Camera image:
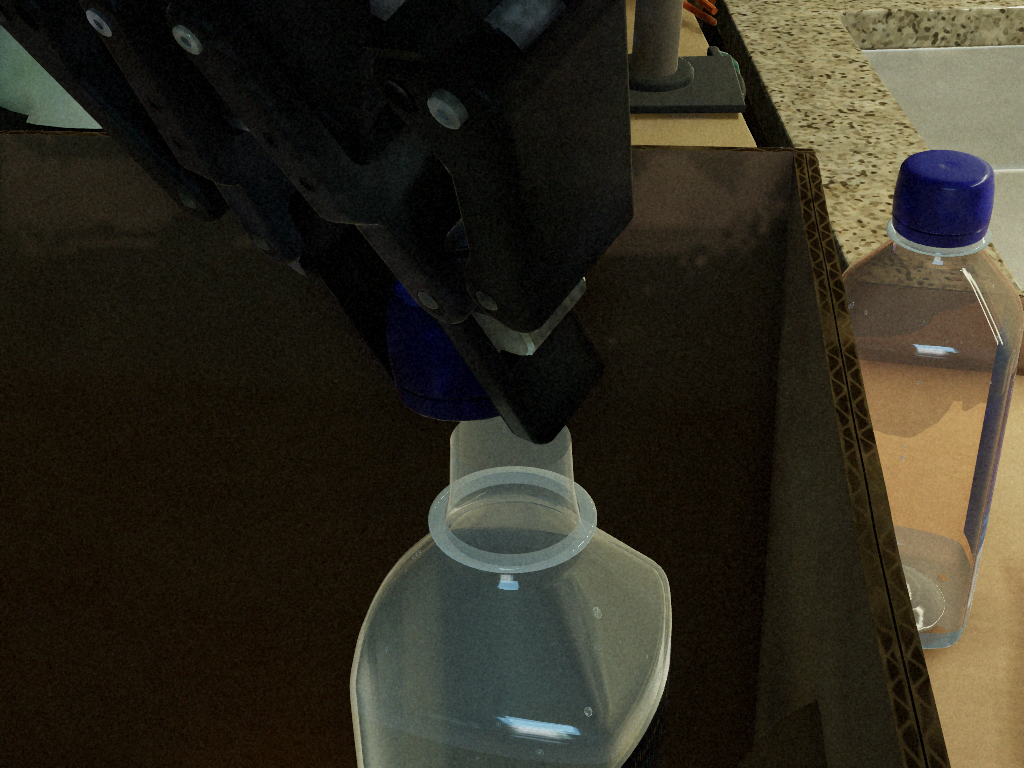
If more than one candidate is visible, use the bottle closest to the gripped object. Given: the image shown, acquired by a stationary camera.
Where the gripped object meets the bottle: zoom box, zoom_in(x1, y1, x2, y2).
zoom_in(370, 260, 650, 540)
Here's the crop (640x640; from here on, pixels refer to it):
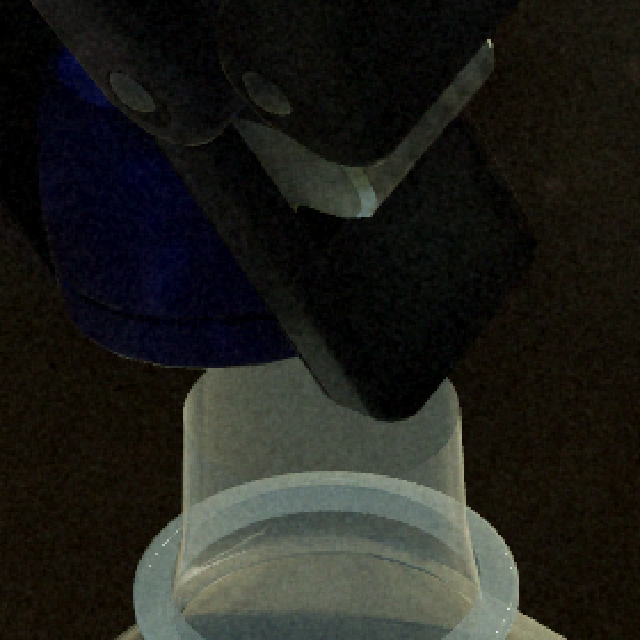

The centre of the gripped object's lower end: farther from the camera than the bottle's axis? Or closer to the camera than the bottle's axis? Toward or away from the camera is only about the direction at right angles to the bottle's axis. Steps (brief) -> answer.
Bottom at (241,284), bottle at (321,409)
Gap along the axis ≈ 5.9 mm
Pushed straight on, it lands at (243,342)
Its miss has a component of 68.8 px farther from the camera
Scale that way ≈ 6.59 px/mm
Offset = 68.8 / 6.59 = 10.4 mm
Final answer: farther

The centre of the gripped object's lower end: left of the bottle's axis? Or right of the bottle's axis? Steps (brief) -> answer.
Bottom at (241,284), bottle at (321,409)
Gap along the axis ≈ 5.9 mm
Pushed straight on, it lands at (243,342)
Its miss has a component of 76.1 px left
Scale that way ≈ 11.83 px/mm
Offset = 76.1 / 11.83 = 6.4 mm
Final answer: left

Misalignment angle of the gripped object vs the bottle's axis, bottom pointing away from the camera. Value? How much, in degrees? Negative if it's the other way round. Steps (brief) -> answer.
Bottom at (241,284)
10 mm back along its center line: (227,179)
If it were straight, that would be at (237,182)
The difference has a component of 4.5 px farther from the camera
At about 6.09 px/mm, that's 4.5 / 6.09 = 0.7 mm
Its top leans asin(0.7 / 10) = 4° that way, so its bottom points closer to the camera
Final answer: -4
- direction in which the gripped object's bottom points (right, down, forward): [0.10, 0.88, 0.47]
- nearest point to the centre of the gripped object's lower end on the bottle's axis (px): (320,349)
